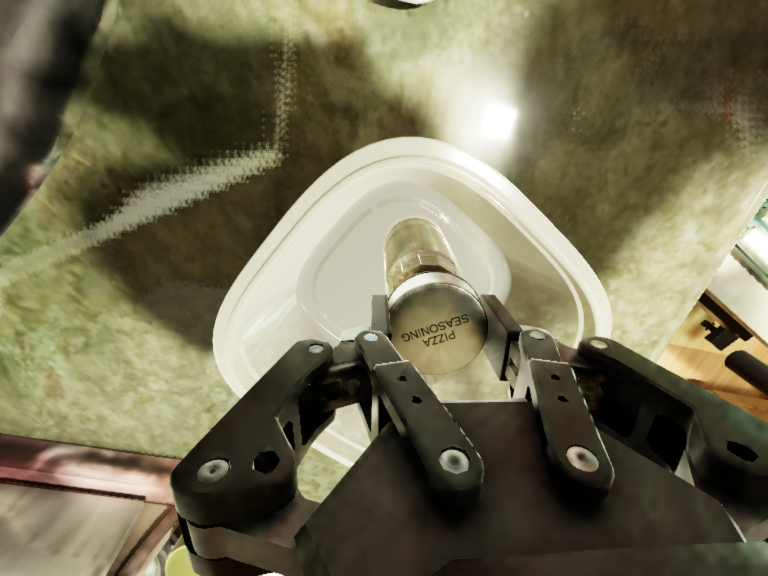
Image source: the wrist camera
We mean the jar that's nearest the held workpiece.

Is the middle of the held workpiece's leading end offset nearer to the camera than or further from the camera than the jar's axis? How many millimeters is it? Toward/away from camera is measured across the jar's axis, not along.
2.5 mm further

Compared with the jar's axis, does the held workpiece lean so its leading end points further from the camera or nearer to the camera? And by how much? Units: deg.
6° further

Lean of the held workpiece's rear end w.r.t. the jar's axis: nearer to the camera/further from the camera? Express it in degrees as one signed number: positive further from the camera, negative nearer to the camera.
-6

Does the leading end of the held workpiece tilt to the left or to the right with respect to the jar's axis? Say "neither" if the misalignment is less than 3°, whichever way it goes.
neither
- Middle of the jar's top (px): [426, 297]
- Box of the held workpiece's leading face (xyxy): [383, 270, 482, 359]
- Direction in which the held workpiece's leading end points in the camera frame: [0.02, -0.34, 0.94]
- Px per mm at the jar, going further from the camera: 1.8
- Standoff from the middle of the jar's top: 15.2 mm
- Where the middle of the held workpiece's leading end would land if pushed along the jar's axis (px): [428, 301]
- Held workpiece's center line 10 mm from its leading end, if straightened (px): [435, 328]
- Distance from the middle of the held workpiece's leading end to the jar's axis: 2.5 mm
